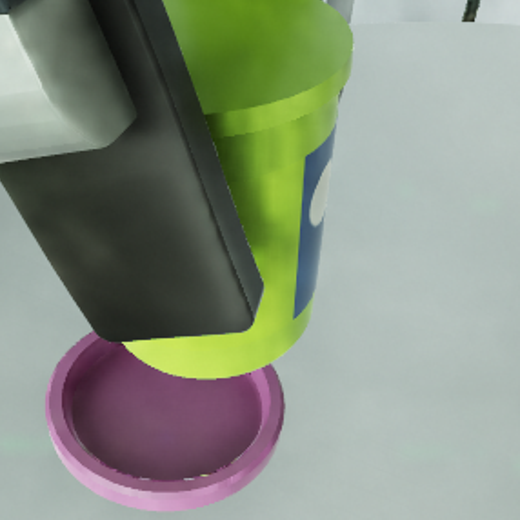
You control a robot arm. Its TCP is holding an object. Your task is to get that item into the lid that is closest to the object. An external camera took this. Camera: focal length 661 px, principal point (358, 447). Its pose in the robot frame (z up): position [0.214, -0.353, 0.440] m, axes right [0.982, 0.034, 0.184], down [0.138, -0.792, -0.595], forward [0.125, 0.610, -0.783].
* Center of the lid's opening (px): (167, 393)
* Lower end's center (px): (215, 308)
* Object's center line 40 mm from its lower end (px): (186, 76)
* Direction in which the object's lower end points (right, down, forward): [-0.07, 0.63, 0.77]
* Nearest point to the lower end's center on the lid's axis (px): (162, 306)
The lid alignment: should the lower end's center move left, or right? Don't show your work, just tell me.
Left
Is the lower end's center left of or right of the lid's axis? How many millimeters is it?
Right, 9.4 mm
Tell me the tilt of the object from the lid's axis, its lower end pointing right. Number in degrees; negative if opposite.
6
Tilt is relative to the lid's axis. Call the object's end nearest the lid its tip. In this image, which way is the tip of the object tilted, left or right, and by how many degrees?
Right, 6 degrees
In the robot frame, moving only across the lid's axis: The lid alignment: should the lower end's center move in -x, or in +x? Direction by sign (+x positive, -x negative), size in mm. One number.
-9.2
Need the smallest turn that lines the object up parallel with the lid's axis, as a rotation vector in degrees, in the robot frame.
[2, 7, 0]
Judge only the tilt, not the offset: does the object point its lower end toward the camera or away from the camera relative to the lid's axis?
Toward
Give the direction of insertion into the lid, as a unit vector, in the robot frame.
[0.00, 0.00, -1.00]
